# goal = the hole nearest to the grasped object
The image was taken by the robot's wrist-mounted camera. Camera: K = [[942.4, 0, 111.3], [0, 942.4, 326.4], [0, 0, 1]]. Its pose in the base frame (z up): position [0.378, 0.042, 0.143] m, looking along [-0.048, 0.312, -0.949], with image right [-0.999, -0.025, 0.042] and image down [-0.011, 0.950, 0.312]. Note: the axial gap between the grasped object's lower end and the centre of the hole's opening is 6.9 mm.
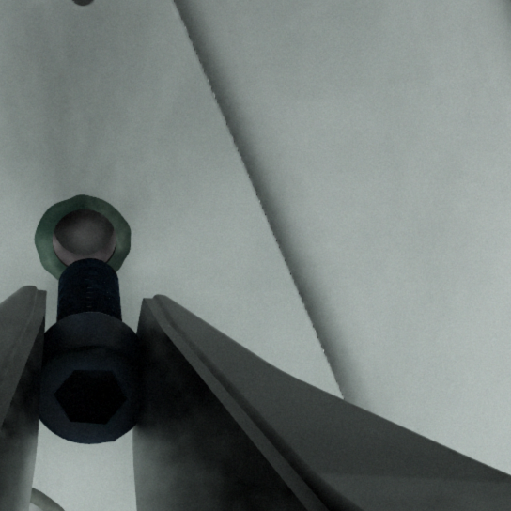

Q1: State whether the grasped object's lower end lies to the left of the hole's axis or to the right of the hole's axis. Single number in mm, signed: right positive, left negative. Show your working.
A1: Leading end at (88, 284), hole at (84, 241)
Gap along the axis ≈ 6.9 mm
Pushed straight in, it lands at (87, 271)
Its miss has a component of 3.1 px right
Scale that way ≈ 7.19 px/mm
Offset = 3.1 / 7.19 = 0.4 mm
So: 0.4
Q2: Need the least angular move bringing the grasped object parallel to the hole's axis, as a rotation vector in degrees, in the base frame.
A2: [9, -1, 0]
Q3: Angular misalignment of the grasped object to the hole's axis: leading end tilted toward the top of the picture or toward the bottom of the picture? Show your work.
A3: Leading end at (88, 284)
20 mm back along its center line: (89, 358)
If it were straight, that would be at (92, 332)
The difference has a component of 27.1 px toward the bottom of the picture
At about 8.31 px/mm, that's 27.1 / 8.31 = 3.3 mm
Its tail end leans asin(3.3 / 20) = 9° that way, so its leading end points toward the top of the picture
So: up
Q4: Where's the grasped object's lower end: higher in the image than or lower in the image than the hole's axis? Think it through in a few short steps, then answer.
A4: Leading end at (88, 284), hole at (84, 241)
Gap along the axis ≈ 6.9 mm
Pushed straight in, it lands at (87, 271)
Its miss has a component of 30.5 px toward the bottom of the picture
Scale that way ≈ 6.99 px/mm
Offset = 30.5 / 6.99 = 4.4 mm
So: lower
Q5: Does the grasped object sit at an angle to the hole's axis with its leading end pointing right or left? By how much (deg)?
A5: right, 1°
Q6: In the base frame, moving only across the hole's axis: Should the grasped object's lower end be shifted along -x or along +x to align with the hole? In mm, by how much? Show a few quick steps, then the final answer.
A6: Move right ≈ -0.4 mm, along [-1.00, -0.03, 0.00]
Move toward the bottom of the picture ≈ -4.4 mm, along [-0.03, 1.00, 0.00]
x: -0.4 × -1.0 + -4.4 × -0.03 = 0.5 mm
So: +x, 0.5 mm
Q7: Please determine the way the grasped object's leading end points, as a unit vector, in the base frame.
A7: [-0.01, -0.16, -0.99]
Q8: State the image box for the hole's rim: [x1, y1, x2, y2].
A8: [52, 208, 116, 272]
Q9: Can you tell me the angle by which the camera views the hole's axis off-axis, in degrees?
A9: 13°
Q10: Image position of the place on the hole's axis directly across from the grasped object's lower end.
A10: (85, 252)
